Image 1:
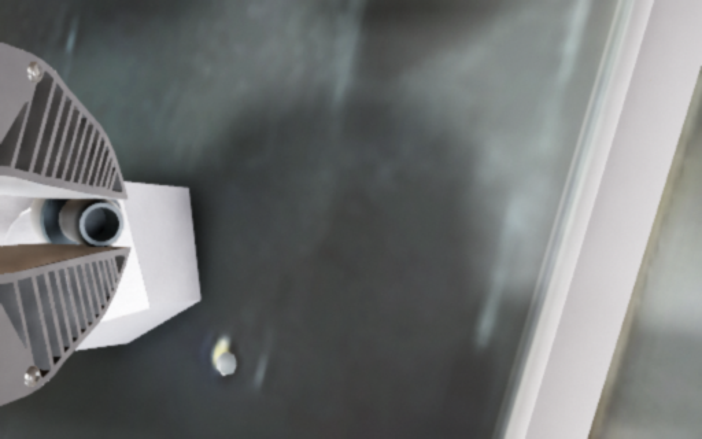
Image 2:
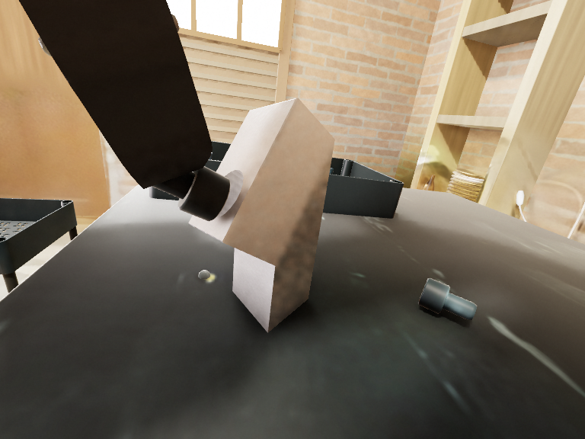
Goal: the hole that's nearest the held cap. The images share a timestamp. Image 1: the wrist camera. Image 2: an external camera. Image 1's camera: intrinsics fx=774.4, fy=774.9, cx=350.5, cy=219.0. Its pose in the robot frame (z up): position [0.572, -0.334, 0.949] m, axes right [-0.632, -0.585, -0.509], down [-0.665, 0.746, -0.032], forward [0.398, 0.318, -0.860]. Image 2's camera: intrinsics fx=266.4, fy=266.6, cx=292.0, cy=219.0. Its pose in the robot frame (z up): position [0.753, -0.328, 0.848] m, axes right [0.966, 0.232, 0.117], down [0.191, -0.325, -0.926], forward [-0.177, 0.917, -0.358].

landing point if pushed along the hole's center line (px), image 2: (227, 204)
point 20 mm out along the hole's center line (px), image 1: (65, 245)
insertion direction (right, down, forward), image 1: [-0.45, 0.07, 0.89]
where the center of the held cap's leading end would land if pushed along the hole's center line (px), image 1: (68, 216)
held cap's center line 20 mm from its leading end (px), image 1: (89, 221)
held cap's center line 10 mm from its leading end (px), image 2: (197, 190)

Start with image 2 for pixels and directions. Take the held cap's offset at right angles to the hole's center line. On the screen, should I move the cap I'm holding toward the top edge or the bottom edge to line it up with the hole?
top

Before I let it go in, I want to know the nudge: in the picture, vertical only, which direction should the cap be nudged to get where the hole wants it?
Up
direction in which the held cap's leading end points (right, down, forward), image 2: [0.77, 0.38, 0.52]

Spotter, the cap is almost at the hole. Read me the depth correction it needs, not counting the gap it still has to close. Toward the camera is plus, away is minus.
-8 mm

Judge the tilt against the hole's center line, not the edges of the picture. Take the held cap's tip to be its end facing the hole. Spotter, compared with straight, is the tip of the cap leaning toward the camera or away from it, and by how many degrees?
Toward the camera, 9°

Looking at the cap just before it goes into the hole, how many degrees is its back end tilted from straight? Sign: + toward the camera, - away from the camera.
-9°
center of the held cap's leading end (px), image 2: (219, 200)
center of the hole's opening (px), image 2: (224, 193)
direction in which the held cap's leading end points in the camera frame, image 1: [-0.54, -0.07, 0.84]
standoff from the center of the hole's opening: 4 mm

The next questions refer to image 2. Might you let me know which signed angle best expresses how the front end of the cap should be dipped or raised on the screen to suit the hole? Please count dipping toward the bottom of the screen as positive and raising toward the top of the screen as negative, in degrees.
+5°
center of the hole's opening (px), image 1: (56, 249)
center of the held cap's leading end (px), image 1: (70, 215)
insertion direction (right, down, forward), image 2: [0.64, 0.42, 0.64]
